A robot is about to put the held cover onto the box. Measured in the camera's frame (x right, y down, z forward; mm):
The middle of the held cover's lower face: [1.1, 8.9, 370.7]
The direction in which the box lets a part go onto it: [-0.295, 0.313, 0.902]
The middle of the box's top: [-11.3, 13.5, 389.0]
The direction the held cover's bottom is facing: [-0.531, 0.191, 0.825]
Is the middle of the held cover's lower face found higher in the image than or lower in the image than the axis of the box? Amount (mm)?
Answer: Lower, 1.7 mm
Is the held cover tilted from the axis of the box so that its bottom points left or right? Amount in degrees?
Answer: Left, 15.0 degrees
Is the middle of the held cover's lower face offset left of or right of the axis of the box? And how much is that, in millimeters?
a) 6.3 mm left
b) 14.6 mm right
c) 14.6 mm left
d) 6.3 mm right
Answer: d
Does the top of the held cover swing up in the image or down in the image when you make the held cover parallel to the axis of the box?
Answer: Up
